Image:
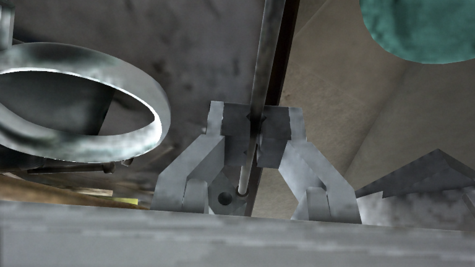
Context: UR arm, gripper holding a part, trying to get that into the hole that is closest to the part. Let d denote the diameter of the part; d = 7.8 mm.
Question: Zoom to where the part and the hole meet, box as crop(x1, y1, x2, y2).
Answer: crop(190, 140, 290, 240)
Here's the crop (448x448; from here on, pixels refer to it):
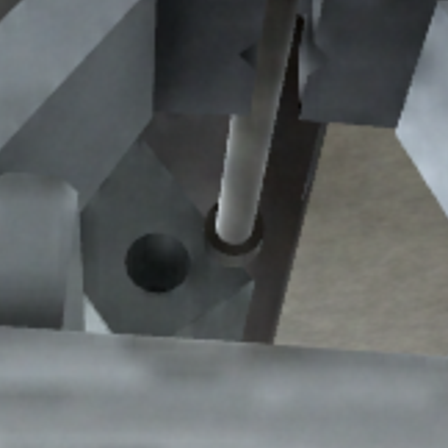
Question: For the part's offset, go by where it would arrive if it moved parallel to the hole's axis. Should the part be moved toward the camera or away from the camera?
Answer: toward the camera
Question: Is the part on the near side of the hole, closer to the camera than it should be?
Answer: No
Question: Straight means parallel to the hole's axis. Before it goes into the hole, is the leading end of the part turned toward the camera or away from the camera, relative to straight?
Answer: away
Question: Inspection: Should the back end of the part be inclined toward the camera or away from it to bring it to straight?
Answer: The back end should be inclined 7° away from the camera.
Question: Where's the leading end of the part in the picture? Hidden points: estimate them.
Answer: [232, 238]
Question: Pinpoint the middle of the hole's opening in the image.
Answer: [157, 262]
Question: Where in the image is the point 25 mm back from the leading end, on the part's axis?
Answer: [245, 160]
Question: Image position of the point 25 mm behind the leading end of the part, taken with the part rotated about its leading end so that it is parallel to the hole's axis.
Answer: [250, 136]
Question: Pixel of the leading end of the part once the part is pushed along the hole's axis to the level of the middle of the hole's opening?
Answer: [230, 250]
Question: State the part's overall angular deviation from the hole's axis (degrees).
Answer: 7
